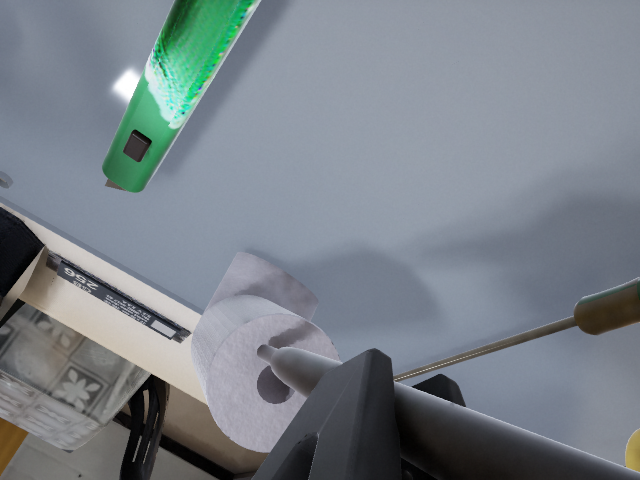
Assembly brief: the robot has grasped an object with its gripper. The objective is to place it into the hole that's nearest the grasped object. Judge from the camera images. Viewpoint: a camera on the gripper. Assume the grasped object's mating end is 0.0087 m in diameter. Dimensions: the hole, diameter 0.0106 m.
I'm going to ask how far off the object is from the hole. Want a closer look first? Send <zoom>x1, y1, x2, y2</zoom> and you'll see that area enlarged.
<zoom>170, 270, 370, 470</zoom>
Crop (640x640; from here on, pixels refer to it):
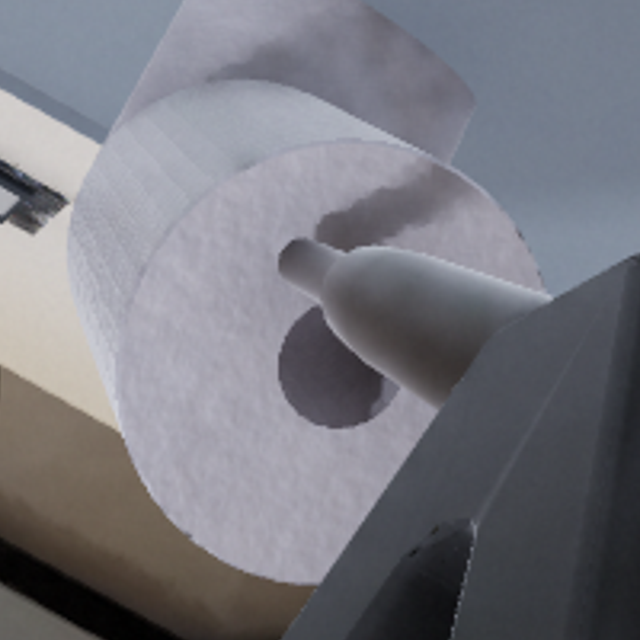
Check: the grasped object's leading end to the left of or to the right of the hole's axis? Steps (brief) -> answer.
Leading end at (302, 263), hole at (342, 363)
Gap along the axis ≈ 3.1 mm
Pushed straight in, it lands at (295, 256)
Its miss has a component of 47.3 px left
Scale that way ≈ 12.14 px/mm
Offset = 47.3 / 12.14 = 3.9 mm
Final answer: left
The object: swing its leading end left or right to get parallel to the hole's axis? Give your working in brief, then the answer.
Leading end at (302, 263)
30 mm back along its center line: (424, 322)
If it were straight, that would be at (384, 341)
The difference has a component of 40.4 px right
At about 14.88 px/mm, that's 40.4 / 14.88 = 2.7 mm
Its back end leans asin(2.7 / 30) = 5° that way, so its leading end points left
Final answer: right
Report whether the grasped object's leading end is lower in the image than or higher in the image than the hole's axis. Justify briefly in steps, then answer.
Leading end at (302, 263), hole at (342, 363)
Gap along the axis ≈ 3.1 mm
Pushed straight in, it lands at (295, 256)
Its miss has a component of 109.4 px toward the top of the picture
Scale that way ≈ 12.29 px/mm
Offset = 109.4 / 12.29 = 8.9 mm
Final answer: higher
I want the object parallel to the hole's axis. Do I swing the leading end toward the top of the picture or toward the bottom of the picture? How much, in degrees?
2° up
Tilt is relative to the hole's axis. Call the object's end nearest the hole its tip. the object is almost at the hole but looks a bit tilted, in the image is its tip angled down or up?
its tip is angled down.
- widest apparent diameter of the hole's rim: 133 px
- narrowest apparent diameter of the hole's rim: 124 px
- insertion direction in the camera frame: [-0.26, 0.00, 0.96]
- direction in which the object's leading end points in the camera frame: [-0.35, 0.04, 0.94]
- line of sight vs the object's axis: 17°
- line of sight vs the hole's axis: 17°
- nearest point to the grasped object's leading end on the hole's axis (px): (350, 371)
